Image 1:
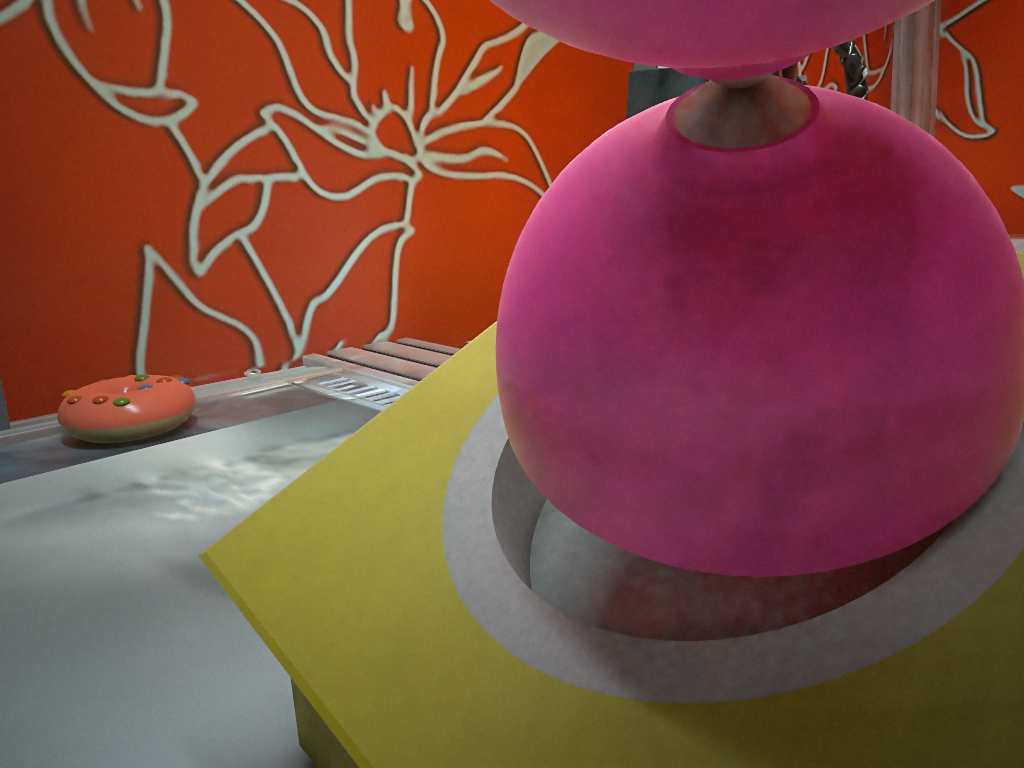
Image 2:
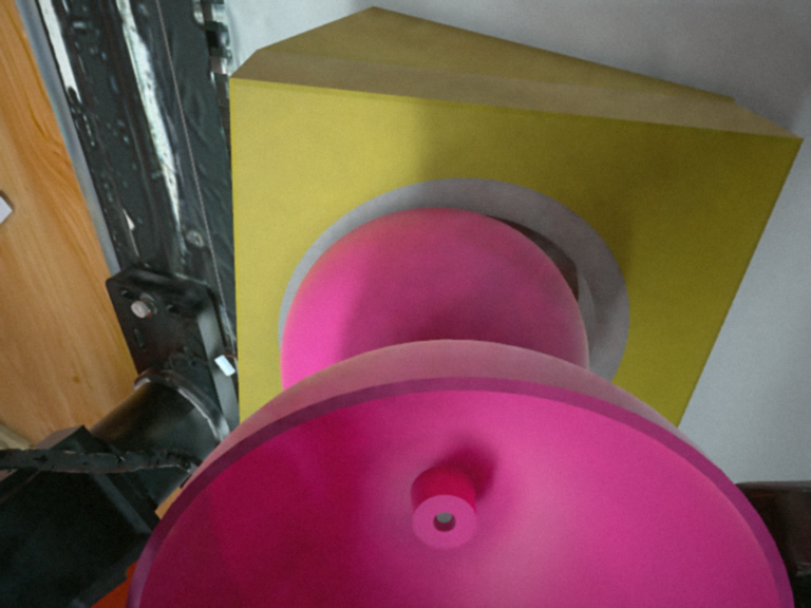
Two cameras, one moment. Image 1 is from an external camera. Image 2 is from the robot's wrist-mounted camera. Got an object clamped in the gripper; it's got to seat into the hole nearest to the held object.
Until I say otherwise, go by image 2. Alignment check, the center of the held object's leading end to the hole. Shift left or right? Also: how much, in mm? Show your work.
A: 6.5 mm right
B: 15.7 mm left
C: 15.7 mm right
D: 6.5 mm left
Leading end at (432, 355), hole at (454, 344)
Gap along the axis ≈ 11.4 mm
Pushed straight in, it lands at (430, 332)
Its miss has a component of 21.9 px left
Scale that way ≈ 3.35 px/mm
Offset = 21.9 / 3.35 = 6.5 mm
Final answer: A

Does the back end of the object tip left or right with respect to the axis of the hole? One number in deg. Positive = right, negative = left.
0

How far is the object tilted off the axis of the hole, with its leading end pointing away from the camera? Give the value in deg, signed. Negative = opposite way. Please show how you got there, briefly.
Leading end at (432, 355)
50 mm back along its center line: (440, 449)
If it were straight, that would be at (447, 491)
The difference has a component of 38.2 px towards the camera
At about 3.41 px/mm, that's 38.2 / 3.41 = 11.2 mm
Its back end leans asin(11.2 / 50) = 13° that way, so its leading end points away from the camera
Final answer: +13

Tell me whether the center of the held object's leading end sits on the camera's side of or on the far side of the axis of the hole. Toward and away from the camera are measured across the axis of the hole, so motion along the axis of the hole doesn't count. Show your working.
Image 2: leading end at (432, 355), hole at (454, 344)
Image 1: leading end at (746, 365), hole at (716, 435)
Let g be the gap along the axis, d the offset away from image 2's camera, and s the offset to the right in image 2
s ≈ -6.5 mm
In image 2 it looks 2.0 mm out along the axis: 0.58 g + 0.82 d + 0.02 s = 2.0
In image 1 it looks 8.4 mm across the axis (right is positive): -0.77 d - 0.64 s = 8.4
Solving: g = 11.5 mm, d = -5.5 mm
Final answer: camera's side
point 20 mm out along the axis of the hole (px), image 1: (686, 347)
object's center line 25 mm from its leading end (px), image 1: (743, 245)
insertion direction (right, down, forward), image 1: [0.36, 0.75, 0.56]
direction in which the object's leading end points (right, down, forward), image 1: [0.19, 0.70, 0.69]
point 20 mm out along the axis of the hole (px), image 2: (460, 386)
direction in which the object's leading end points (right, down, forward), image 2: [0.01, -0.31, 0.95]
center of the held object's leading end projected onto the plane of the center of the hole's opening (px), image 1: (761, 414)
